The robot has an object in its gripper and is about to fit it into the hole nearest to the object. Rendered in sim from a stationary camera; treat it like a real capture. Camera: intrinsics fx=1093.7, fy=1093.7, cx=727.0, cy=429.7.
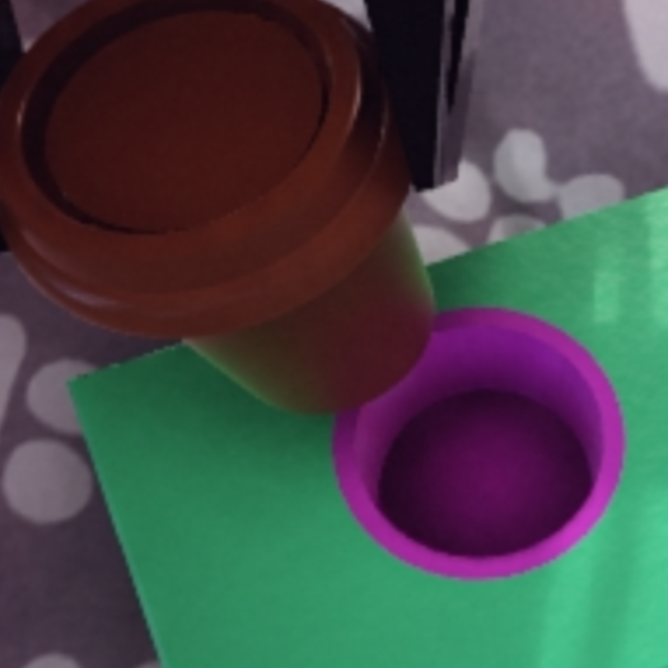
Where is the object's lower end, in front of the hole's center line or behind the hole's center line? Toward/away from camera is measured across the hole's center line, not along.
behind

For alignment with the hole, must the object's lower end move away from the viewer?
no

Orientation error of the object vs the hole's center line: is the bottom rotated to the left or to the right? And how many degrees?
9° right

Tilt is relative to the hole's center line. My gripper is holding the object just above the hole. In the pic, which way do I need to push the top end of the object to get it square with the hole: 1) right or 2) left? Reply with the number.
1

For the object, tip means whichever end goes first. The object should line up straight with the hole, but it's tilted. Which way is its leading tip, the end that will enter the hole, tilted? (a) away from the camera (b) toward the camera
b

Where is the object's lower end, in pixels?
(336, 327)

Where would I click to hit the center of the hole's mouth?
(482, 438)

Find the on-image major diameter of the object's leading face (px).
213

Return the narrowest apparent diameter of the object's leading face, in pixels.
173

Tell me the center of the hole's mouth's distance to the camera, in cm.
11.3 cm

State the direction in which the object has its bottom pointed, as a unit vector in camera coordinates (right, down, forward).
[0.02, 0.40, 0.92]

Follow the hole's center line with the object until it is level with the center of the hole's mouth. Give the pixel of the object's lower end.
(344, 347)

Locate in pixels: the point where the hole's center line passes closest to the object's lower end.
(480, 422)
